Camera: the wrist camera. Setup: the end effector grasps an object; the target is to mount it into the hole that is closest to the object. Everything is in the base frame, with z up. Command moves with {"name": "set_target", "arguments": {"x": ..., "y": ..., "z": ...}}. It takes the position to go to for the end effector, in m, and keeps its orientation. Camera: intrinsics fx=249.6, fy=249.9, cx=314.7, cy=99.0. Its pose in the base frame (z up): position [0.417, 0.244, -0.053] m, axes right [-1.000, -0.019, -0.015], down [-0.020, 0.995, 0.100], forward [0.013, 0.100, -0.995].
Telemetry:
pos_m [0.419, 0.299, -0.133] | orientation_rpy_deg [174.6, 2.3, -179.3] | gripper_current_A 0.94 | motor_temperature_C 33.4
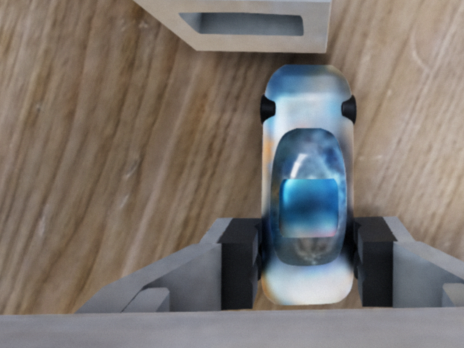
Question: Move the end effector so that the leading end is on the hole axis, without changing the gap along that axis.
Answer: {"name": "set_target", "arguments": {"x": 0.437, "y": 0.294, "z": -0.116}}
